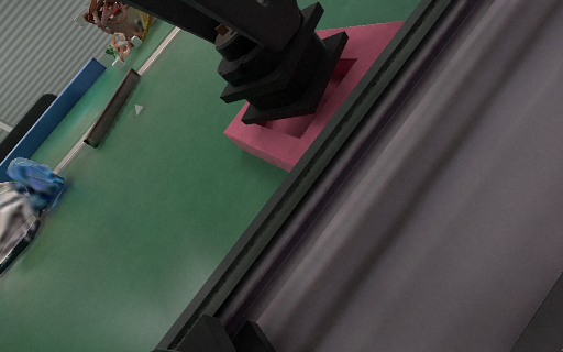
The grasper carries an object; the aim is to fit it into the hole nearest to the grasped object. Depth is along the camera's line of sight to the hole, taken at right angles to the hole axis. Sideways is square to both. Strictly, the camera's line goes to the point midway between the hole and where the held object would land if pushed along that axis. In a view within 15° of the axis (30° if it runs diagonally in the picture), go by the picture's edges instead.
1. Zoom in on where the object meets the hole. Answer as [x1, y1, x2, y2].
[200, 0, 440, 240]
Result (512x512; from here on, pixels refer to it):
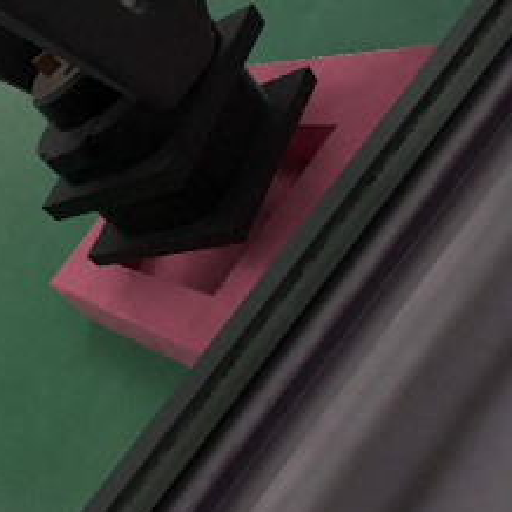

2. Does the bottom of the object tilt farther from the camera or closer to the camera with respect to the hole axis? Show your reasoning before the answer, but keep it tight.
Bottom at (200, 180)
20 mm back along its center line: (139, 108)
If it were straight, that would be at (141, 107)
The difference has a component of 1.3 px farther from the camera
At about 1.94 px/mm, that's 1.3 / 1.94 = 0.7 mm
Its top leans asin(0.7 / 20) = 2° that way, so its bottom points closer to the camera
Answer: closer

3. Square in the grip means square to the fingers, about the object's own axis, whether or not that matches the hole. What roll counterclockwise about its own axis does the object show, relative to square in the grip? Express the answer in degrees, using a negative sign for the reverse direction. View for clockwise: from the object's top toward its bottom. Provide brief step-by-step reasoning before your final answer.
Across its bottom, its midline runs from (162, 257) to (235, 110)
Square in the fingers, that would run from (143, 256) to (256, 105)
So it's rolled about 18° counterclockwise
Answer: 18

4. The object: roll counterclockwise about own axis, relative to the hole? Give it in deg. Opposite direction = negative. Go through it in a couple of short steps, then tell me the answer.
Across its bottom, its midline runs from (162, 257) to (235, 110)
Matched to the hole, that would run from (144, 256) to (255, 105)
So it's rolled about 17° counterclockwise
Answer: 17

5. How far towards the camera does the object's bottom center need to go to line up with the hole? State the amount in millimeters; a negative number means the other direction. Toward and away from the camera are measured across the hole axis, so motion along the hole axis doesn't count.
-3.5

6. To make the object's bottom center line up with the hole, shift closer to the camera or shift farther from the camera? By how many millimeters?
farther, 3.5 mm
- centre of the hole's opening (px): (206, 199)
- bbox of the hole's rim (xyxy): [100, 124, 337, 296]
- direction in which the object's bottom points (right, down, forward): [0.62, 0.51, 0.59]
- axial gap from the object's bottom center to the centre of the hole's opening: 6.2 mm
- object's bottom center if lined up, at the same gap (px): (189, 179)
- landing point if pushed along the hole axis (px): (216, 200)
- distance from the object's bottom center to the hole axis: 3.8 mm
